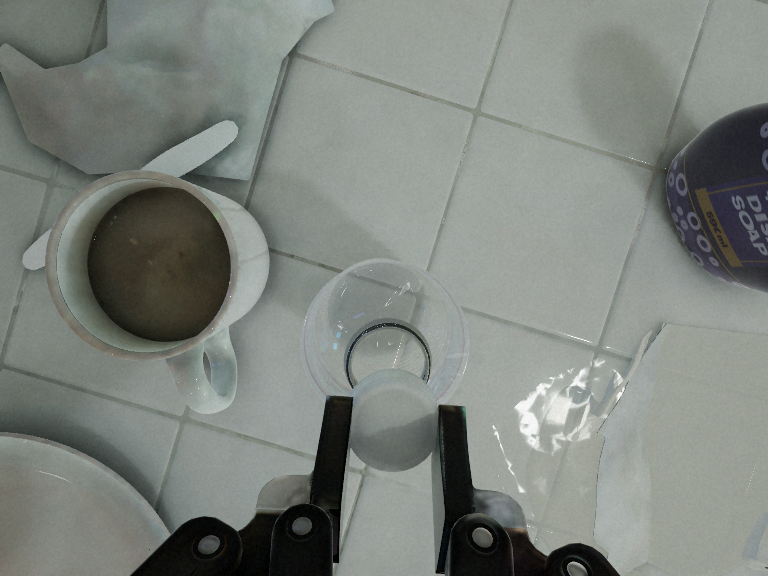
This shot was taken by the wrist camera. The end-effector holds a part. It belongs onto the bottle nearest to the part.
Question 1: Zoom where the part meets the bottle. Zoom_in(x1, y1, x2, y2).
zoom_in(260, 290, 520, 550)
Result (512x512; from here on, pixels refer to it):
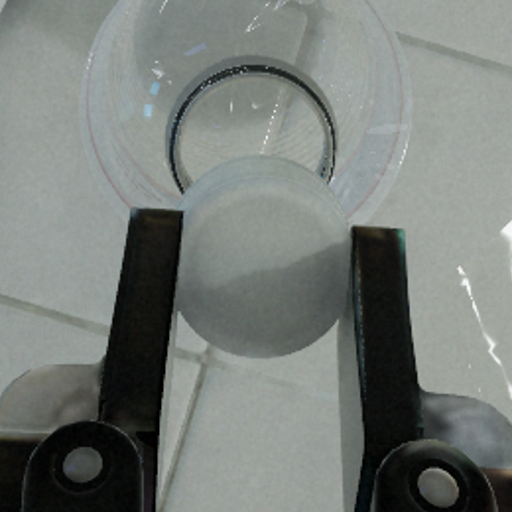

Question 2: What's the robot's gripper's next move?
Tilt the part's back end 3 degrees toward the top of the picture, pivoting on its leading end. Shift the part 1 mm left and 11 mm toward the top of the picture. Then push it straight on.
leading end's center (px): (259, 242)
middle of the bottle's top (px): (253, 153)
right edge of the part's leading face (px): (350, 242)
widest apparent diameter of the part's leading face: 181 px
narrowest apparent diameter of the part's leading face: 175 px
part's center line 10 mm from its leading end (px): (261, 264)
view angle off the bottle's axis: 10 degrees
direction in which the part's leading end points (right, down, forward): [-0.01, -0.10, 0.99]
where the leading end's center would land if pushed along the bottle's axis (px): (257, 225)
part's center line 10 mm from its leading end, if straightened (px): (262, 260)
